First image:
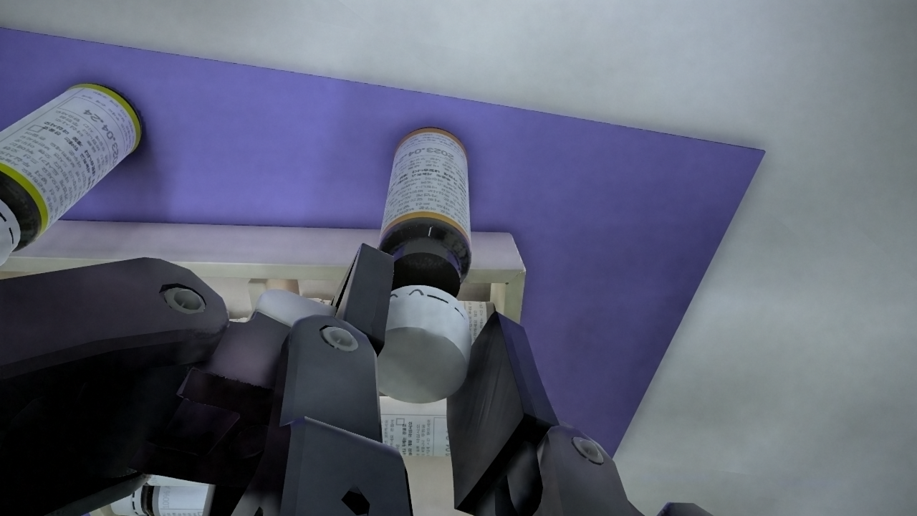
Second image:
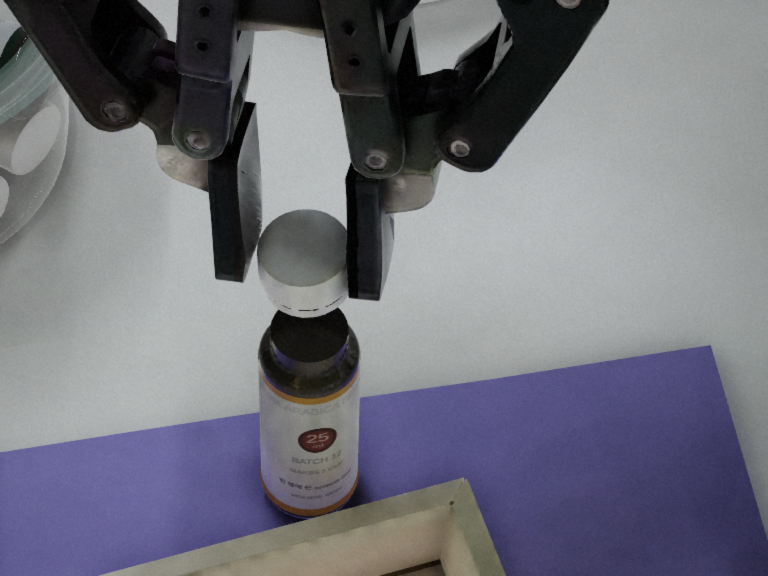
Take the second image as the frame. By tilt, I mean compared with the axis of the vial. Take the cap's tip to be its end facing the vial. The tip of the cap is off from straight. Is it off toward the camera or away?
away
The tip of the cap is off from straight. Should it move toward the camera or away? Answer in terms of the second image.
toward
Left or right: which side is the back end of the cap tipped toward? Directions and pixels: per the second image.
Left
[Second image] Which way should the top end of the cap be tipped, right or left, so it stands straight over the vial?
It should be tipped right.
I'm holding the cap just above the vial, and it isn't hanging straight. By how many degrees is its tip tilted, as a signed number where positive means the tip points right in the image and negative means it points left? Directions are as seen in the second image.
4°
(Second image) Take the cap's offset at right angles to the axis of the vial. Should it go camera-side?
Yes.
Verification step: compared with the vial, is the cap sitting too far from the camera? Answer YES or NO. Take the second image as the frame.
YES
